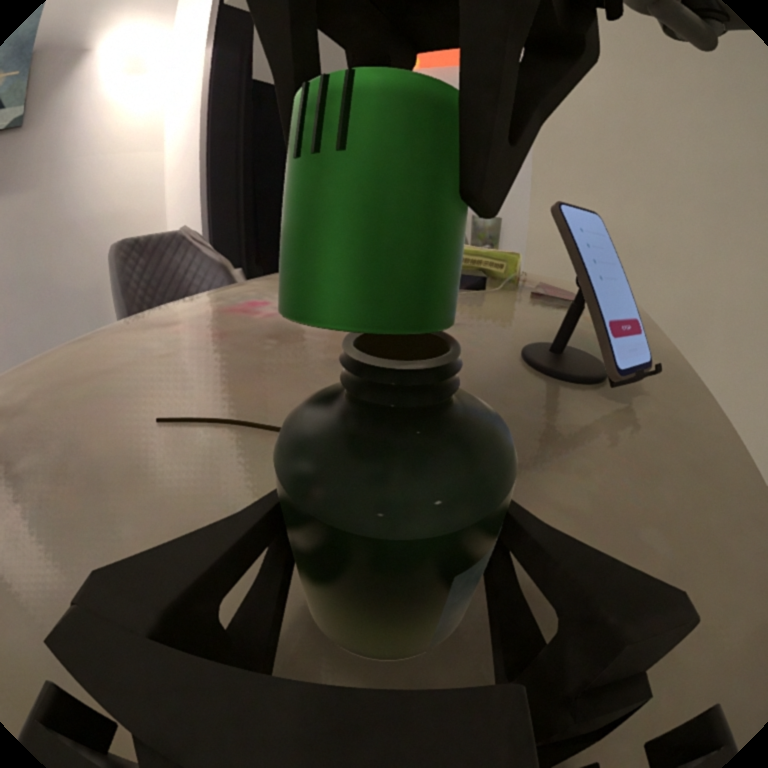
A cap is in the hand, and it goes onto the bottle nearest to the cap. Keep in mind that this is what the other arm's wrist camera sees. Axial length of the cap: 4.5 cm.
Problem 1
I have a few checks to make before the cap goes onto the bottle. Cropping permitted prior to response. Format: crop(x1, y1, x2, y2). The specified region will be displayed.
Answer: crop(250, 0, 650, 400)
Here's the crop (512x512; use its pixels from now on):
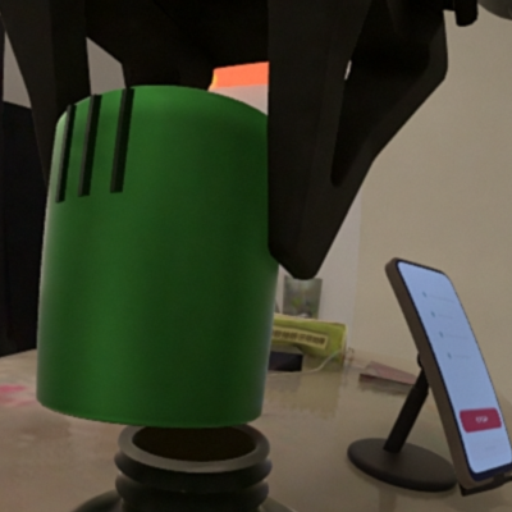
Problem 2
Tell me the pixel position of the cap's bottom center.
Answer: (149, 401)
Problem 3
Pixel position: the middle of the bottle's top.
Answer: (194, 434)
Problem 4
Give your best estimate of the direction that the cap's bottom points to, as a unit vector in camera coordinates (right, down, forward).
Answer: [-0.09, 0.93, 0.37]
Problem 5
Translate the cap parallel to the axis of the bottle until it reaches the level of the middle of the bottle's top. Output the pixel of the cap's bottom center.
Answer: (148, 430)
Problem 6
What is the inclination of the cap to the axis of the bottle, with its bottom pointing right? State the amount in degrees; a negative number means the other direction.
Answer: -3.4
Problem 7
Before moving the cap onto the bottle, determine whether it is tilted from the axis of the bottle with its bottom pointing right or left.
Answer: Left
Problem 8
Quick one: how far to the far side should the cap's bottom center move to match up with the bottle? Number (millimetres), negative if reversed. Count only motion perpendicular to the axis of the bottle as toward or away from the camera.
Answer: -2
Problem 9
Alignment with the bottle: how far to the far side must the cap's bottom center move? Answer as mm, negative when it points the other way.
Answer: -2
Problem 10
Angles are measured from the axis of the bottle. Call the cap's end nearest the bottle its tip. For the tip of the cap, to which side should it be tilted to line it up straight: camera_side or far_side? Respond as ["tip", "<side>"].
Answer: ["tip", "far_side"]
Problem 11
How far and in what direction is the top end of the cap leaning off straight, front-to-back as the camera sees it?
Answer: 5.8° away from the camera
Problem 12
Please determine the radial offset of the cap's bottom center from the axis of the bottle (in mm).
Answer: 8
